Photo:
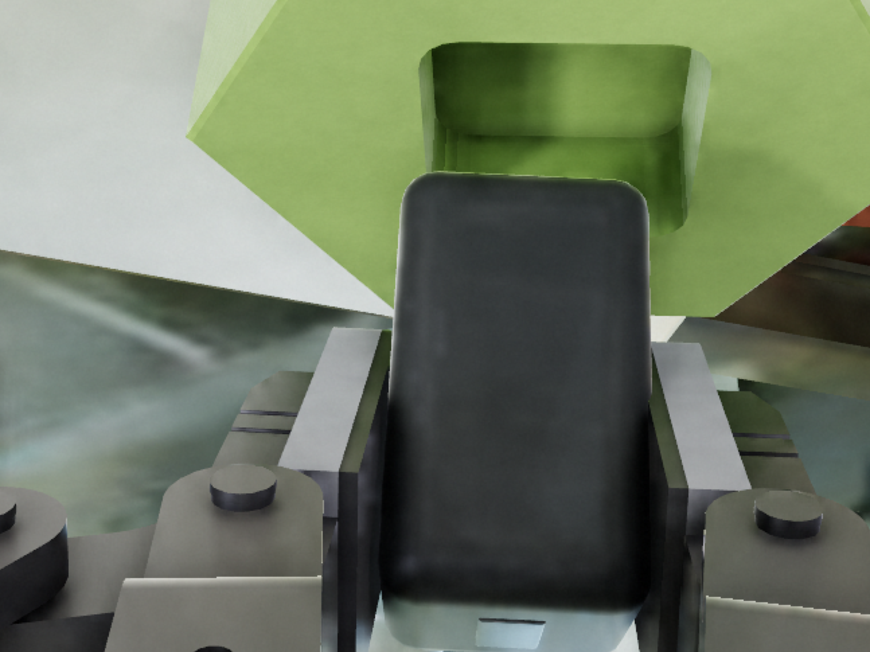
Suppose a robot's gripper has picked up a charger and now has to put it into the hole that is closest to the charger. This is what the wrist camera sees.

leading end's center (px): (519,226)
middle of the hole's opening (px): (560,147)
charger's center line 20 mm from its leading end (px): (514,408)
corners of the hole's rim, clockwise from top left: (416,41), (716,45), (684,238), (430,233)
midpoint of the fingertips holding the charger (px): (512,450)
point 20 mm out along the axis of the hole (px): (560,305)
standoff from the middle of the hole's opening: 10.5 mm
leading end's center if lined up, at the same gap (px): (560,227)
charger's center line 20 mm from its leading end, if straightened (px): (516,396)
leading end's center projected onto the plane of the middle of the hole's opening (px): (521,146)
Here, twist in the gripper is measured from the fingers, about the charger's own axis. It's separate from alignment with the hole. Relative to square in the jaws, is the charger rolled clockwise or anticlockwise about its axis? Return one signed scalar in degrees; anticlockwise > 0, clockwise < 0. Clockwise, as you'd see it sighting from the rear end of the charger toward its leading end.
-1.8
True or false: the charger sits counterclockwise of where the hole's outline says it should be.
False.
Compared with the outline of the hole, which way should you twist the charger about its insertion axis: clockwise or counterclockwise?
Twist it counterclockwise.
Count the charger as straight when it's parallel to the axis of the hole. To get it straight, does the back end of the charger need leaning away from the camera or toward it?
Toward the camera
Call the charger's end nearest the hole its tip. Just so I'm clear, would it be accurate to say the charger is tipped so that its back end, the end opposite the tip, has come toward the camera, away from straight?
No
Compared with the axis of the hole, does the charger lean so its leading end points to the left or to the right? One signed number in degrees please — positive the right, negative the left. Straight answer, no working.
0.4
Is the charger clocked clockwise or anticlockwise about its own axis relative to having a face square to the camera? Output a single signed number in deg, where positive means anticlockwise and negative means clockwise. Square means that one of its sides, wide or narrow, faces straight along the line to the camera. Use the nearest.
-2.4
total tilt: 8.5°
